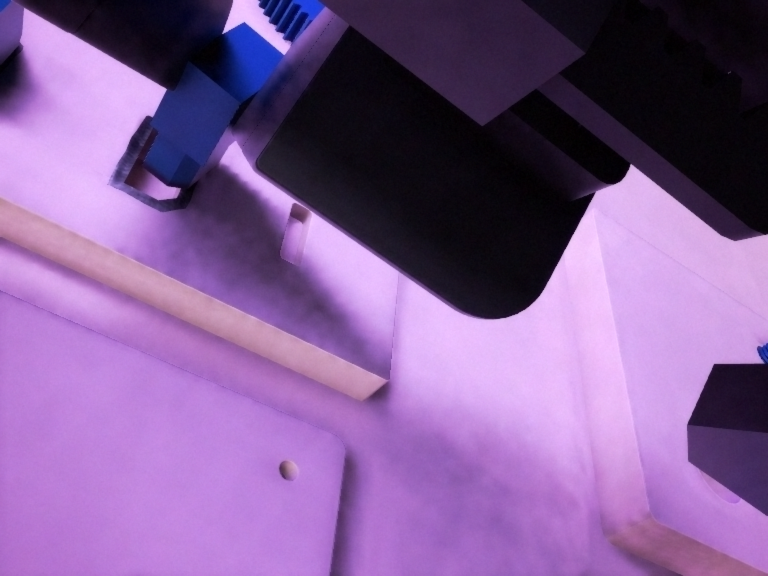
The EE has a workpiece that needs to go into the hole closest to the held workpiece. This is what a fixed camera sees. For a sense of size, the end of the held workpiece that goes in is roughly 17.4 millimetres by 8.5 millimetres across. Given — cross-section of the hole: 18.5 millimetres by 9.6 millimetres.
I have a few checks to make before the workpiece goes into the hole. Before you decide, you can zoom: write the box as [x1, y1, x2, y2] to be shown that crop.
[50, 40, 270, 260]
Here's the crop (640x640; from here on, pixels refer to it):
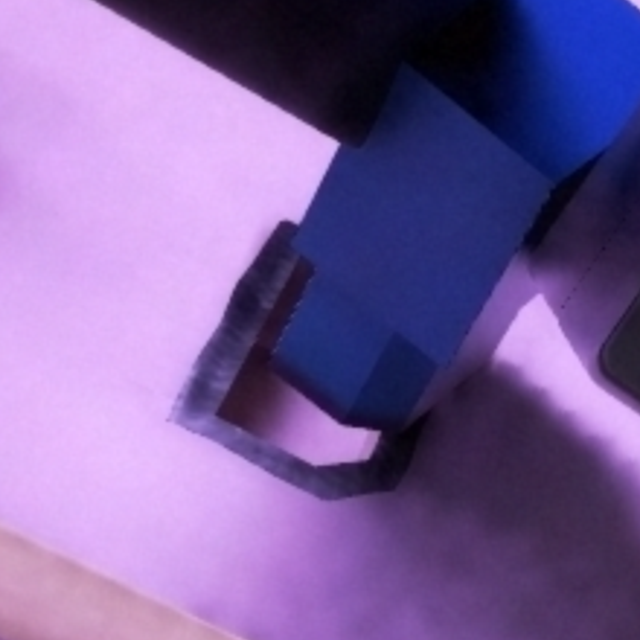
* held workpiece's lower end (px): [394, 352]
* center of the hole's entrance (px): [329, 364]
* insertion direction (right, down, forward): [-0.55, 0.55, 0.62]
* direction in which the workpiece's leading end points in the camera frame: [-0.55, 0.56, 0.62]
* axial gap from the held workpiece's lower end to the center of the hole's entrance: 2.6 mm
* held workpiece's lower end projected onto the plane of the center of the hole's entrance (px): [379, 378]
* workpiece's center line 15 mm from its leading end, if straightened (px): [489, 190]

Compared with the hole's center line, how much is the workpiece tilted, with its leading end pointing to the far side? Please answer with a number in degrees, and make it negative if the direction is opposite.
0

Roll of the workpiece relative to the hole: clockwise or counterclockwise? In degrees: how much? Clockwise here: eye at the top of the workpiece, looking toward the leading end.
17° clockwise

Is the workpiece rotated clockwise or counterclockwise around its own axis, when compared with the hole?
clockwise

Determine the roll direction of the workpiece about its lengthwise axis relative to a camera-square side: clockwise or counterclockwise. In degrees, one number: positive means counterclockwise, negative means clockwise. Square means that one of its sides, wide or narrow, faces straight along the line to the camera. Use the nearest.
-14

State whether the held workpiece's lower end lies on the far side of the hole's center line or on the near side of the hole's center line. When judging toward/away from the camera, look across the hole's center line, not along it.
far side

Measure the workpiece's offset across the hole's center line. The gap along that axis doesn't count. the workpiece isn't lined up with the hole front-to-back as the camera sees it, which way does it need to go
forward, toward the camera
